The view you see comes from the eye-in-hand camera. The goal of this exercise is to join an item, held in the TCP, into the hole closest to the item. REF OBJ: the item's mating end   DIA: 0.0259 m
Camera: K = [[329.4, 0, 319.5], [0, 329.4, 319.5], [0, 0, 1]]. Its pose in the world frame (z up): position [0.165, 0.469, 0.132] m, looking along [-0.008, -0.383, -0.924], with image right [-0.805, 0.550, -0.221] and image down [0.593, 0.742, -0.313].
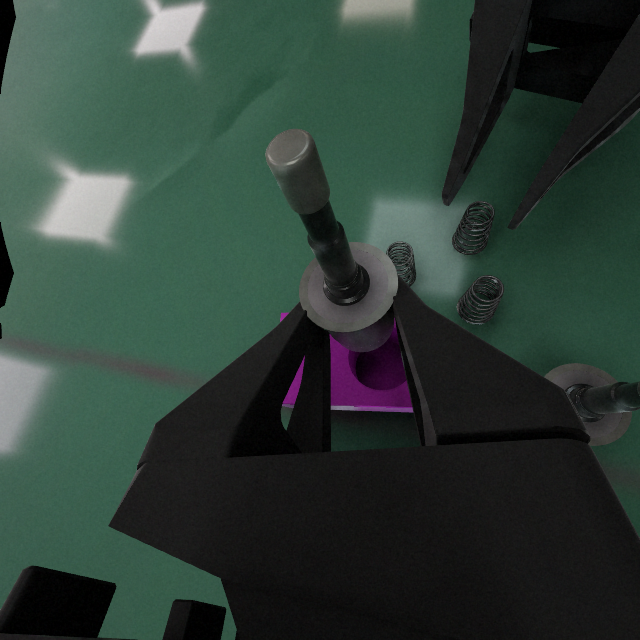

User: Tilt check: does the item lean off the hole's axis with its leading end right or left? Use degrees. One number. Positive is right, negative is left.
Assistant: 3

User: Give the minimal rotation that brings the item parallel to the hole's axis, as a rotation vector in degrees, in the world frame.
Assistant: [-4, 0, 0]

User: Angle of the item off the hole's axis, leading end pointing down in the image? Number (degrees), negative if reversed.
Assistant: 3

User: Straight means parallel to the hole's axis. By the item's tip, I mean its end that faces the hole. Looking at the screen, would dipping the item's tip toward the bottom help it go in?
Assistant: No

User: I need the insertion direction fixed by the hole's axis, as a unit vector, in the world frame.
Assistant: [0.00, 0.00, -1.00]

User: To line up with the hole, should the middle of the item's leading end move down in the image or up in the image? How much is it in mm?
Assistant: Down, 8.7 mm

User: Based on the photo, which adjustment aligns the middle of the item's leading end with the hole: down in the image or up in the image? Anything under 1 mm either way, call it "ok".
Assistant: Down

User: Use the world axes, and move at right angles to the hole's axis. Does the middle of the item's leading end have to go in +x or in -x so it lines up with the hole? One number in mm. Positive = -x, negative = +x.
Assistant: -0.4

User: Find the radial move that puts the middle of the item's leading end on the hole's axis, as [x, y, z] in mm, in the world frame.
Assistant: [0.4, 10.3, 0.0]

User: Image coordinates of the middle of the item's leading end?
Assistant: (362, 322)

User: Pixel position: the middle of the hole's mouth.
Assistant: (381, 356)

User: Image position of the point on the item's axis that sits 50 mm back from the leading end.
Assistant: (333, 253)

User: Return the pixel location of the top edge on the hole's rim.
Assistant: (379, 325)

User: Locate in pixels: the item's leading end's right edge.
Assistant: (394, 319)

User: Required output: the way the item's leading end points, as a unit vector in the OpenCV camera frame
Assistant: [0.26, 0.36, 0.89]

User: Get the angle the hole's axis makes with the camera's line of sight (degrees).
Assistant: 12°

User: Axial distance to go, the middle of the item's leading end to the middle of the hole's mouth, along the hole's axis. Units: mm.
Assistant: Unclear when looking along the axis: probably 20 to 36 mm. A side view would help.

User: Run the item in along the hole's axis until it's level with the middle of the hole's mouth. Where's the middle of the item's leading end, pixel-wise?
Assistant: (367, 338)
